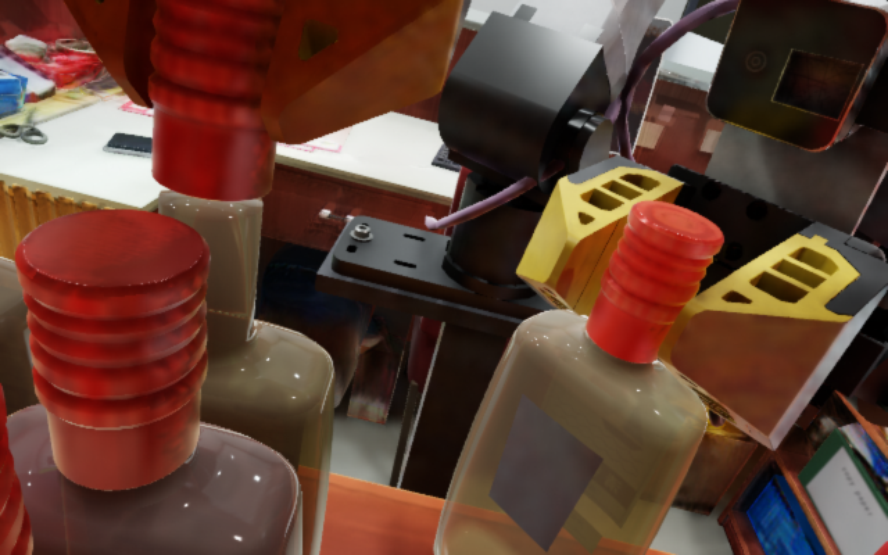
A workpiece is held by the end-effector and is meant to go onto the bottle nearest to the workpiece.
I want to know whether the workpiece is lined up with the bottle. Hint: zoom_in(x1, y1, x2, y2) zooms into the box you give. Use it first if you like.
zoom_in(30, 0, 390, 360)
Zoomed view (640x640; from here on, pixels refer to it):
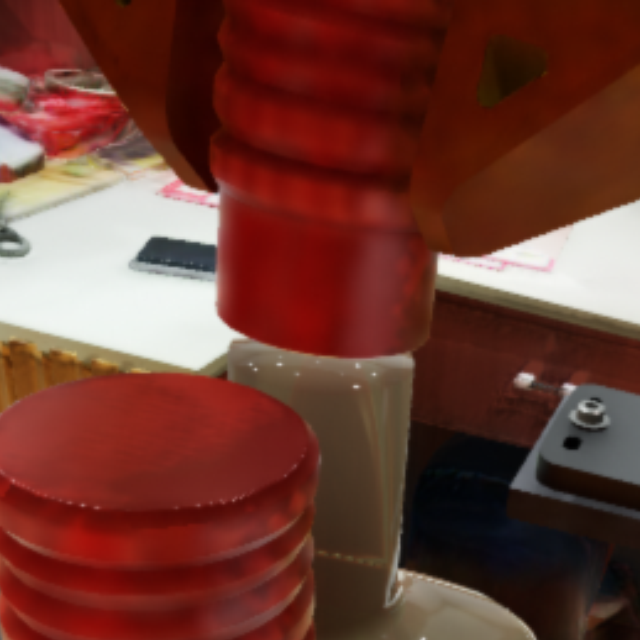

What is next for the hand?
Tilt the workpiece's rear end 2° to the left and 4° toward the viewer, pivoting on its bottom. Then guide it straight on.
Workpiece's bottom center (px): (325, 324)
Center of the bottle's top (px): (323, 355)
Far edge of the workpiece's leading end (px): (326, 293)
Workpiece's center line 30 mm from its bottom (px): (350, 18)
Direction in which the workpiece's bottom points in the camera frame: [-0.24, 0.88, 0.41]
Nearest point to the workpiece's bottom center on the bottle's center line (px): (324, 323)
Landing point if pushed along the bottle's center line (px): (324, 356)
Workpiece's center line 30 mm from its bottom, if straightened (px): (335, 18)
